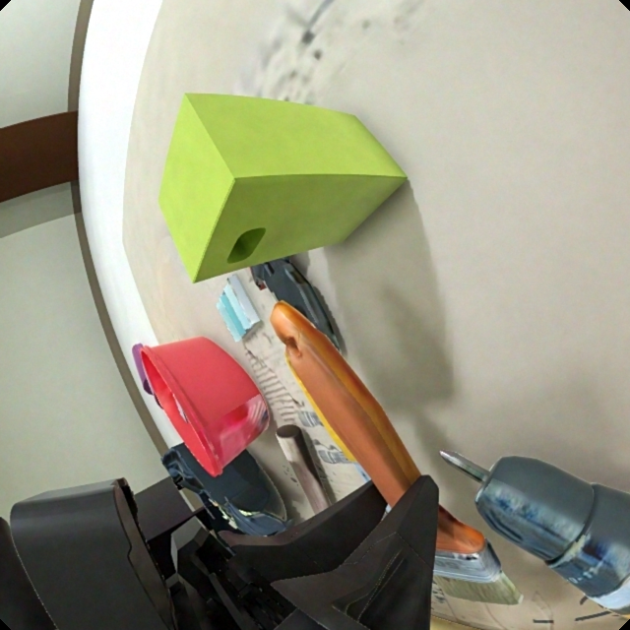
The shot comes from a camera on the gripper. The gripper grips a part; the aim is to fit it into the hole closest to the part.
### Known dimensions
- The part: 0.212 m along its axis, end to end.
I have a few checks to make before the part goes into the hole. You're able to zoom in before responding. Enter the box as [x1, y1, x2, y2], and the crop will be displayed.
[120, 150, 440, 470]
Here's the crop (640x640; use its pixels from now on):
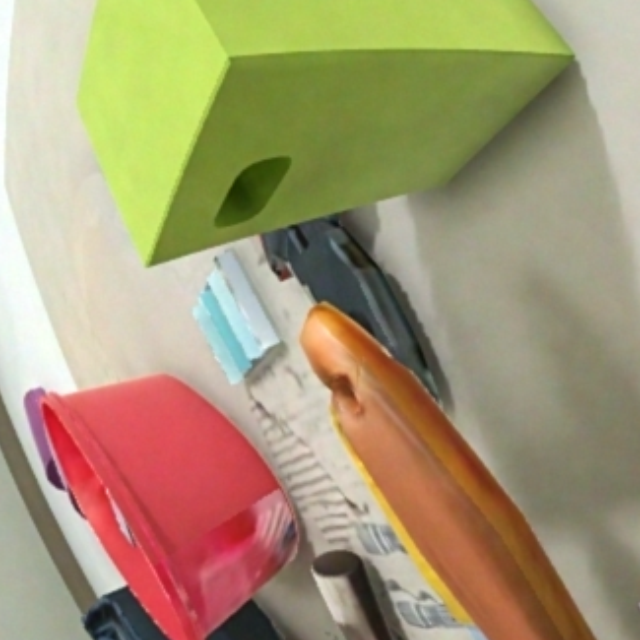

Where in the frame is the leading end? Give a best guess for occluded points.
x=313, y=308

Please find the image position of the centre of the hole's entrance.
x=251, y=193

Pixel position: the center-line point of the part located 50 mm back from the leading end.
x=453, y=518

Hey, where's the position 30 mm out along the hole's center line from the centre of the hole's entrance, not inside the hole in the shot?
x=323, y=323

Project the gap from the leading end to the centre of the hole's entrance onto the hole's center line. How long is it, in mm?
25.2 mm

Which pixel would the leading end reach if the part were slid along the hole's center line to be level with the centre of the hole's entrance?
x=256, y=204

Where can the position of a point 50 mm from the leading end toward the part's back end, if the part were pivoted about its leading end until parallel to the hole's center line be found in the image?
x=442, y=529

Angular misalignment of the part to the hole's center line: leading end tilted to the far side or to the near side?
near side

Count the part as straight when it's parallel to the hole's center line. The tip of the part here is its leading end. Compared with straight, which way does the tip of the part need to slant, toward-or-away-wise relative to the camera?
Away from the camera

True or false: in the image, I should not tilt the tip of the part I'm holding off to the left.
True

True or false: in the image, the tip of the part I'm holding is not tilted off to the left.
False

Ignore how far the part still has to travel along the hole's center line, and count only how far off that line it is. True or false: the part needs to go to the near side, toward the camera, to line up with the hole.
True

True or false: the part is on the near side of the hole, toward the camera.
False

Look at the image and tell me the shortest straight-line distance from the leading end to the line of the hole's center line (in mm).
6.1 mm

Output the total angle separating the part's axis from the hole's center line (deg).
5°
